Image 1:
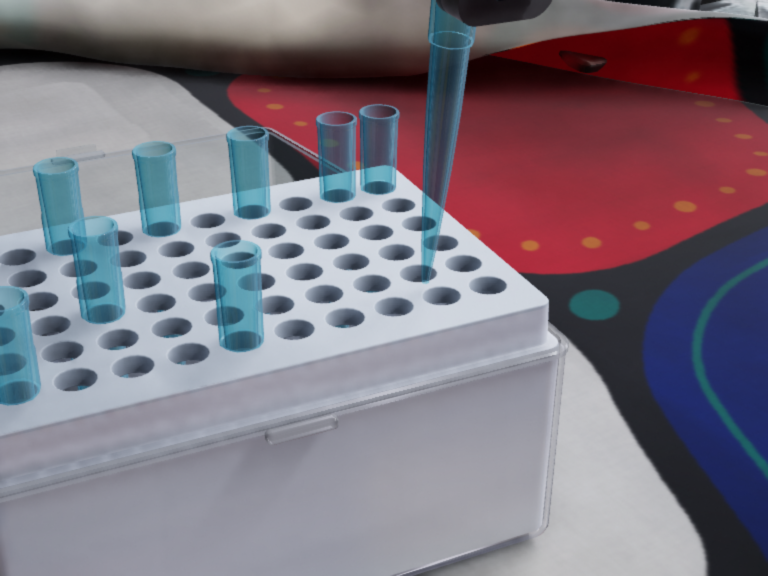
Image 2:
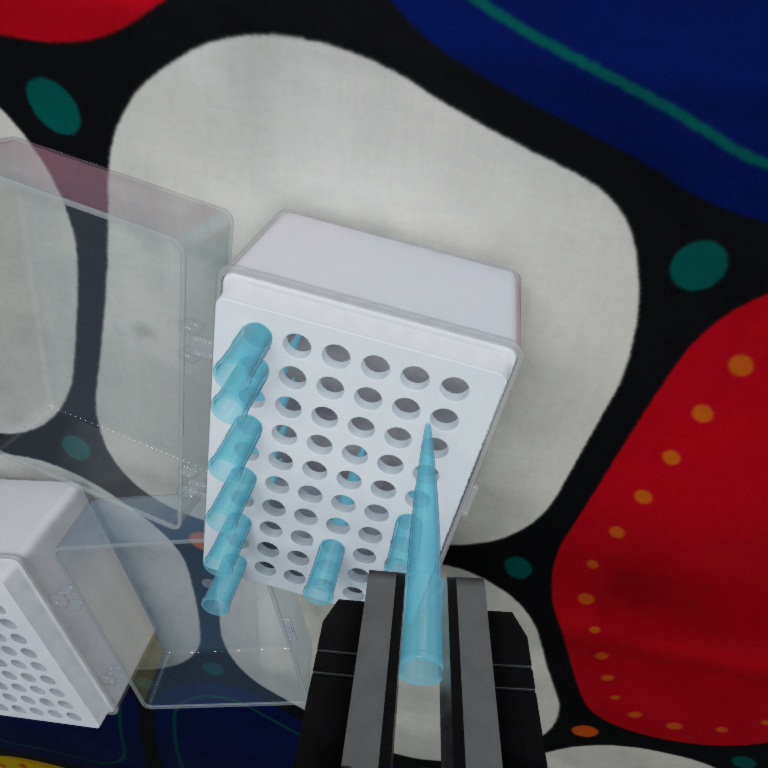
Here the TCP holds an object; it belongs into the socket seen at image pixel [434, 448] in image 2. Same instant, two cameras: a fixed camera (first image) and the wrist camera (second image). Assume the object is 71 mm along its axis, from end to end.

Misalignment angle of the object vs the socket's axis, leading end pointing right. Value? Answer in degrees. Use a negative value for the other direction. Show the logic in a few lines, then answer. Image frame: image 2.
Leading end at [428, 424]
50 mm back along its center line: [423, 576]
If it were straight, that would be at [396, 575]
The difference has a component of 26.6 px right
At about 4.9 px/mm, that's 26.6 / 4.9 = 5.4 mm
Its rear end leans asin(5.4 / 50) = 6° that way, so its leading end points left
Answer: -6
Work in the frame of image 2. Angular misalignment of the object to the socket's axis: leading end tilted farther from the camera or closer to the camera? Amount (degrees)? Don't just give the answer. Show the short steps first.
Leading end at [428, 424]
50 mm back along its center line: [423, 576]
If it were straight, that would be at [396, 575]
The difference has a component of 3.1 px closer to the camera
At about 3.12 px/mm, that's 3.1 / 3.12 = 1.0 mm
Its rear end leans asin(1.0 / 50) = 1° that way, so its leading end points farther from the camera
Answer: Farther, 1 degree
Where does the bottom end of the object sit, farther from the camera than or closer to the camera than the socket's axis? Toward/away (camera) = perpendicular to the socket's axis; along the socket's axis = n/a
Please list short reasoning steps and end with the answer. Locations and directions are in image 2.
Image 2: leading end at [428, 424], socket at [434, 448]
Image 1: leading end at [425, 281], socket at [393, 306]
Let g be the gap along the axis, d the offset away from image 2's camera, and s the offset to the right in image 2
s ≈ -3.0 mm
In image 2 it looks -5.9 mm out along the axis: 0.66 g + 0.75 d + 0.01 s = -5.9
In image 1 it looks 4.9 mm out along the axis: 0.87 g - 0.25 d - 0.42 s = 4.9
Solving: g = 1.5 mm, d = -9.2 mm
Answer: Closer
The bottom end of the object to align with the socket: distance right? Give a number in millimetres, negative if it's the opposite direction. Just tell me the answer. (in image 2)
3.0
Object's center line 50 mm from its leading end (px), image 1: [449, 50]
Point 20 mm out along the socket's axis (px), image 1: [393, 214]
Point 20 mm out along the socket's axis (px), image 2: [425, 500]
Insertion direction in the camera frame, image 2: [0.18, -0.57, 0.80]
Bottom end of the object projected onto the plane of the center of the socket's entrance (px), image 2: [428, 421]
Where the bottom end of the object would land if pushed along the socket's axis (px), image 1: [425, 288]
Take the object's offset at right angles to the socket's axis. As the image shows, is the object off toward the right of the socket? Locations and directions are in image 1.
Yes
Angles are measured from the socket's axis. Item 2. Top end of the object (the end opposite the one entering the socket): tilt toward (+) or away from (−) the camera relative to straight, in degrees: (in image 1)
5°
